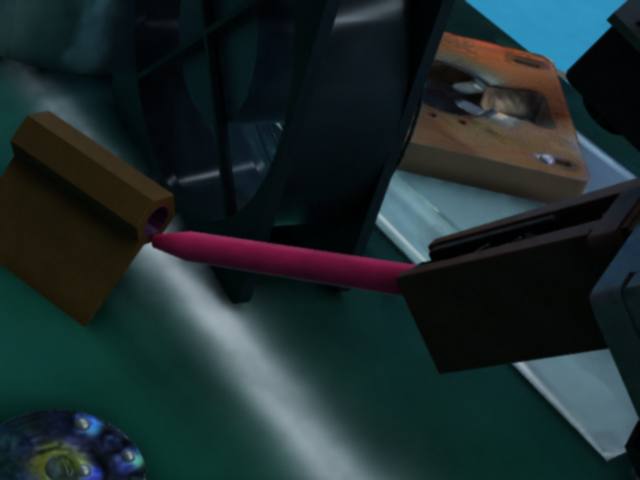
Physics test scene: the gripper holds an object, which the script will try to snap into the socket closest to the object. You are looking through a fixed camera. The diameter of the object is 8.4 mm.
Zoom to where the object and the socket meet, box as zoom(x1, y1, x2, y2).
zoom(70, 170, 250, 350)
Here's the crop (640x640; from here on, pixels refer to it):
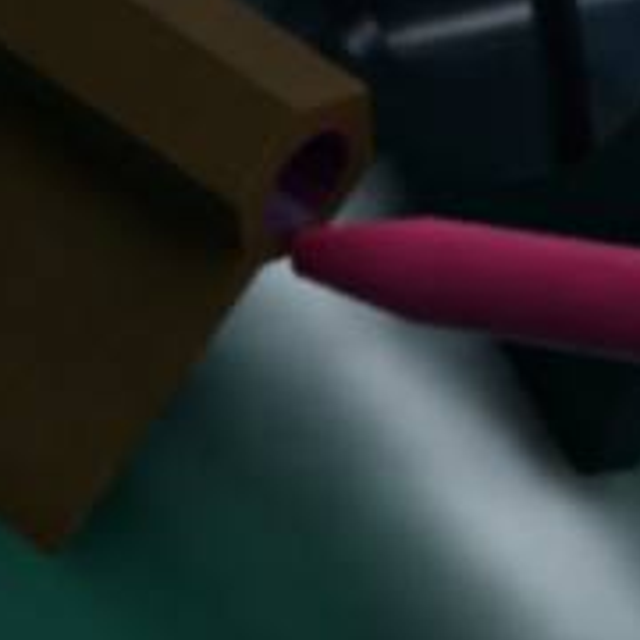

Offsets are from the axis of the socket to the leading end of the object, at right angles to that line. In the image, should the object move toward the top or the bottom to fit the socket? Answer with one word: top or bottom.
top

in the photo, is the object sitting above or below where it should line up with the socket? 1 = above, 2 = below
2

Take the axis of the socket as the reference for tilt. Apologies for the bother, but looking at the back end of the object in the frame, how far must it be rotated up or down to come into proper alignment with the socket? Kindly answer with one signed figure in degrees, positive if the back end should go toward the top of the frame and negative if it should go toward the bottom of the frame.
-21°

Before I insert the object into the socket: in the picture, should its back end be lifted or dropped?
Dropped

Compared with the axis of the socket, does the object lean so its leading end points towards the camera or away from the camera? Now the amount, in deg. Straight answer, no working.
Away, 12°

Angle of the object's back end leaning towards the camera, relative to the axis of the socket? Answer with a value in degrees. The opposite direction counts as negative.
12

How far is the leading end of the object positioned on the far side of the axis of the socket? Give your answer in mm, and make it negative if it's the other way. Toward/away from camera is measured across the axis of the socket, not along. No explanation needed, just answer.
3.3

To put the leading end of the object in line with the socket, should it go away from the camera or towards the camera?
Towards
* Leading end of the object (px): (304, 253)
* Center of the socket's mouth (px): (307, 181)
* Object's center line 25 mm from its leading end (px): (566, 293)
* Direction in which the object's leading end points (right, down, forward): [-0.87, -0.12, 0.48]
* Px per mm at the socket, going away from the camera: 5.9
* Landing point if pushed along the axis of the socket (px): (288, 241)
